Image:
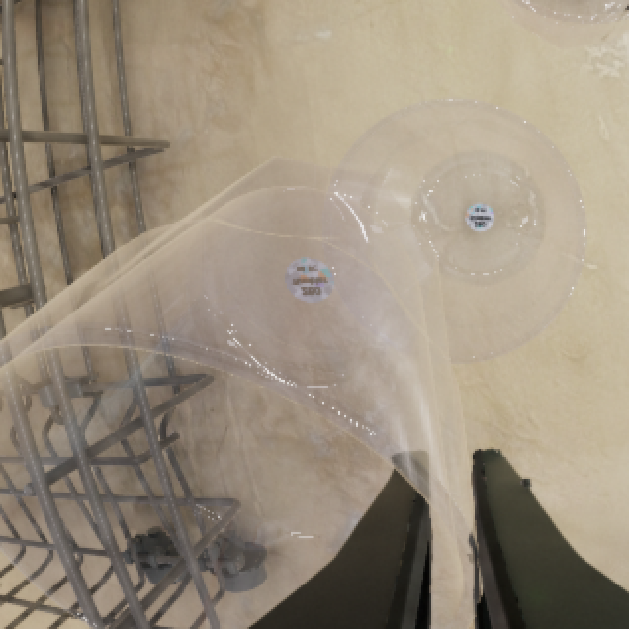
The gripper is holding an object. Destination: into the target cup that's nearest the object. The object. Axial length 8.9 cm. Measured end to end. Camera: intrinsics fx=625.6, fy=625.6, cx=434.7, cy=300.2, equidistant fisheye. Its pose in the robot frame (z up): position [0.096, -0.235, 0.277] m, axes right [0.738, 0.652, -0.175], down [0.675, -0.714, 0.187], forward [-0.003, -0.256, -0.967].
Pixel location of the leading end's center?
(312, 274)
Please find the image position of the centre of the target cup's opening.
(449, 233)
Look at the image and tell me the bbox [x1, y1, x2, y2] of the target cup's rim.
[329, 105, 578, 355]
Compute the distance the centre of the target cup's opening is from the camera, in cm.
19.0 cm
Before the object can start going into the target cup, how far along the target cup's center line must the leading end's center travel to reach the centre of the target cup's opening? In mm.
Unclear when looking along the axis: probably 27 to 47 mm. A side view would settle it.
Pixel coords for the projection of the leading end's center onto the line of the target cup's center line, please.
(424, 247)
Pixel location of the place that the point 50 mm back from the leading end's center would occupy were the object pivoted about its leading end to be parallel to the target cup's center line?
(213, 315)
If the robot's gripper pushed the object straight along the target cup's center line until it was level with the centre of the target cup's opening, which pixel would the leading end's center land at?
(358, 255)
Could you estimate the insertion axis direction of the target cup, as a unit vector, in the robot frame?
[0.00, 0.00, -1.00]
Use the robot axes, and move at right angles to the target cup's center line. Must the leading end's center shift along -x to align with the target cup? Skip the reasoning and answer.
No
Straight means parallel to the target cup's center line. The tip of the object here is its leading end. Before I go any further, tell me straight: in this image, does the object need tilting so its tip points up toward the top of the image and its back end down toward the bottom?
No
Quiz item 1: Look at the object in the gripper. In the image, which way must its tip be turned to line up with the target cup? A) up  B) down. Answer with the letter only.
B
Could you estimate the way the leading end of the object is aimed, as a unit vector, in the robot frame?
[-0.31, 0.17, -0.93]
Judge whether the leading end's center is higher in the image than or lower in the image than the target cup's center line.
Lower
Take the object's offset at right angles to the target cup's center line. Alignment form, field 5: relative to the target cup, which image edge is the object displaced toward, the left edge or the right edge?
Left edge
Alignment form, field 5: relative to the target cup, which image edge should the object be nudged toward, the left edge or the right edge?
Right edge
